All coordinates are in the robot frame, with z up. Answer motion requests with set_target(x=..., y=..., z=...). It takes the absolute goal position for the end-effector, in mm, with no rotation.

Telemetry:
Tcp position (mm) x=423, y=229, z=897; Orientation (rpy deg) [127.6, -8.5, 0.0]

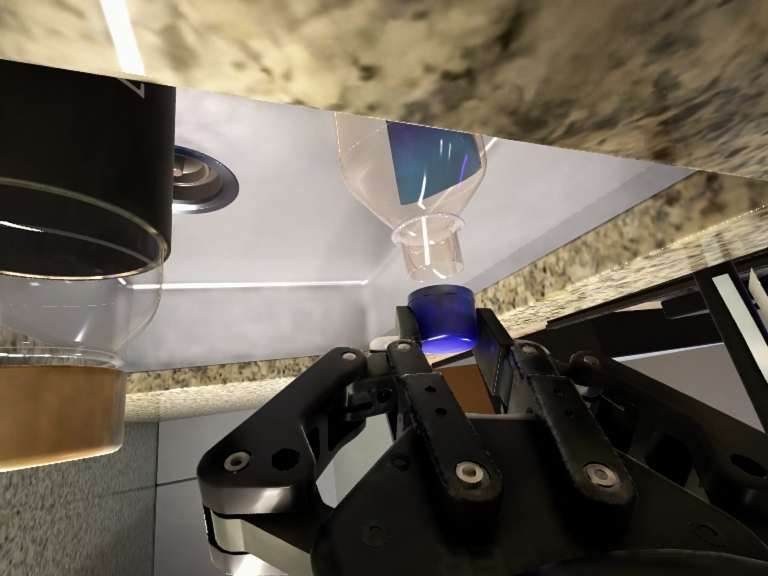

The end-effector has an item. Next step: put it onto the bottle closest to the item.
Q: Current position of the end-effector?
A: x=423, y=229, z=897

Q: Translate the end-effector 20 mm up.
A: set_target(x=423, y=229, z=917)
